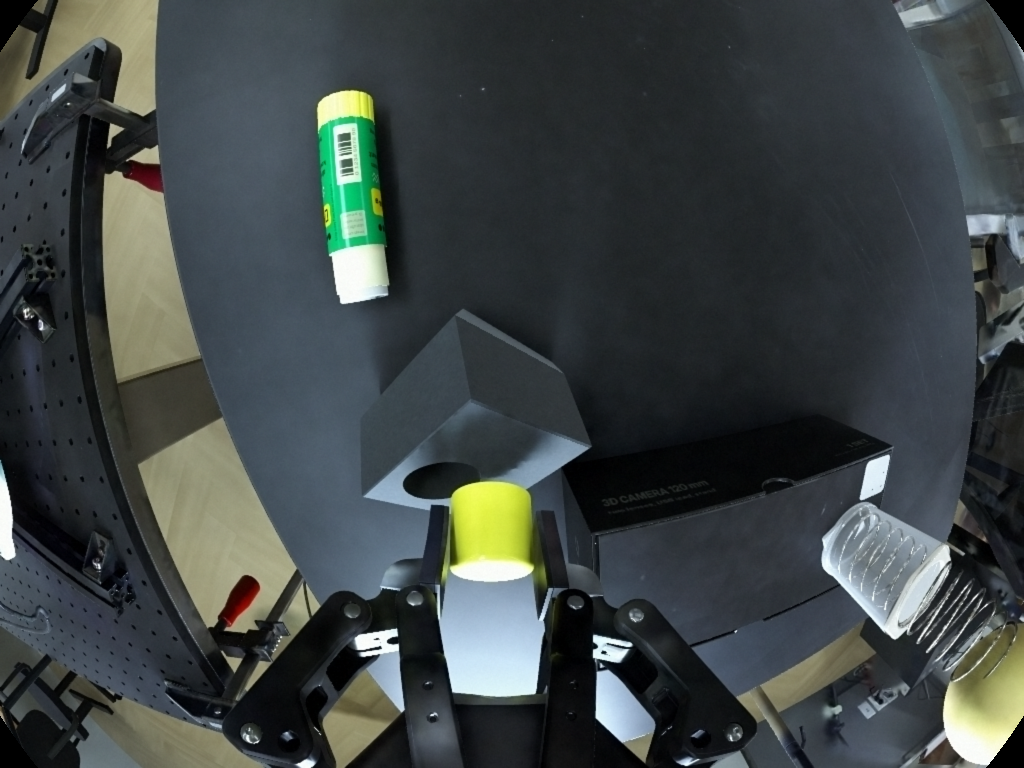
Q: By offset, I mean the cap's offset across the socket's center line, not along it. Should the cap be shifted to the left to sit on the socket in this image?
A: Yes
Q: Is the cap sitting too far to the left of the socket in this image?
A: No
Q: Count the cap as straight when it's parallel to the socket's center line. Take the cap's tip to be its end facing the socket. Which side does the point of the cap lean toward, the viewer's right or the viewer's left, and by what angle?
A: The viewer's right, 10°
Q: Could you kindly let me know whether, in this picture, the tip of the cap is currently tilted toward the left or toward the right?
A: The tip is tilted toward the right.
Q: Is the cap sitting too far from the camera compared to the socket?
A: No
